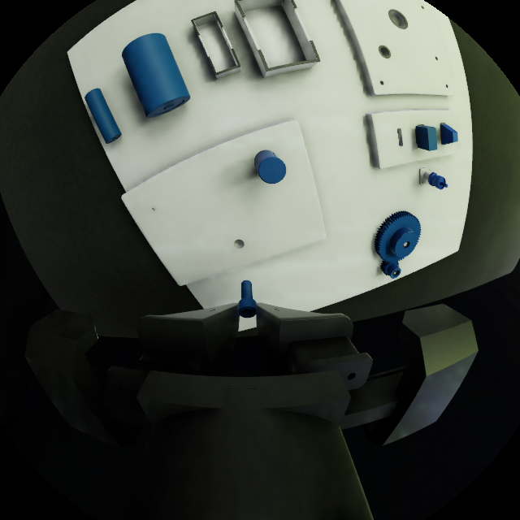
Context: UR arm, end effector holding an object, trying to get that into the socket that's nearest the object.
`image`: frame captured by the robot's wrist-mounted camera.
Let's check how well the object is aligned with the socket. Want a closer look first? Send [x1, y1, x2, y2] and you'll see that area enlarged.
[190, 210, 300, 320]
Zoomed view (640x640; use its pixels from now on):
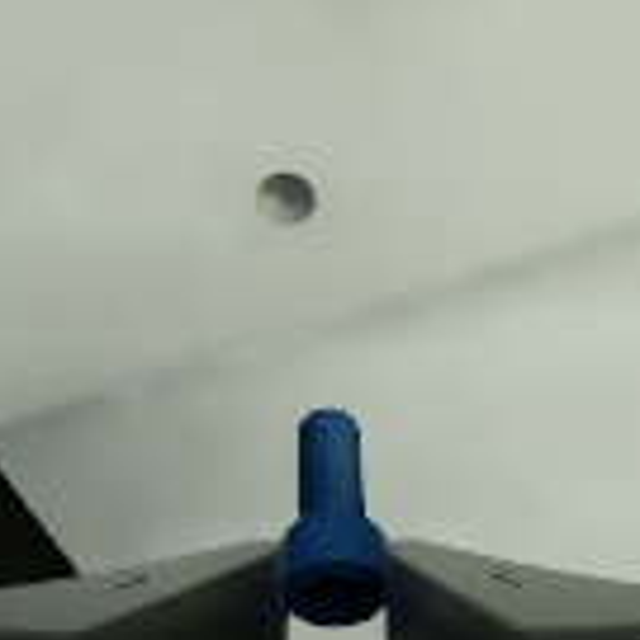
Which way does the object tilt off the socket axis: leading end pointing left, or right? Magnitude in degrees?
0 degrees
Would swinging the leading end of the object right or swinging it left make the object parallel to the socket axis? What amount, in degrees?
0 degrees
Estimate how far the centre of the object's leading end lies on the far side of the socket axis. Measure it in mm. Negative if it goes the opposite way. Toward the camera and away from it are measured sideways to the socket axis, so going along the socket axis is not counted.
14.6
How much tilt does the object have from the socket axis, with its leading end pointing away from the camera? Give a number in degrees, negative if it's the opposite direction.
-1
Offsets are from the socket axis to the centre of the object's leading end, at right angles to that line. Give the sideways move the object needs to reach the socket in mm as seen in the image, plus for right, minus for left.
-5.4 mm
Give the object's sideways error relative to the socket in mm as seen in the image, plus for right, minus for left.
+5.4 mm
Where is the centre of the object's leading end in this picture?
(329, 430)
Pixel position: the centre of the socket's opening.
(284, 200)
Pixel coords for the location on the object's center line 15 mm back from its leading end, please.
(332, 512)
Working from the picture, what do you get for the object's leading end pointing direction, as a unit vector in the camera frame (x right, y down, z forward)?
[-0.07, -0.59, 0.81]
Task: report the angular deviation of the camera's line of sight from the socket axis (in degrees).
31
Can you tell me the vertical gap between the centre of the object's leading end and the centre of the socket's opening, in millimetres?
34.7
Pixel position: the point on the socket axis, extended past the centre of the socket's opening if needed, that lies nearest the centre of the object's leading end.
(284, 344)
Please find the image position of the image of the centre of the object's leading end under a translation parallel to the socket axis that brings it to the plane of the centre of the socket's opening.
(322, 280)
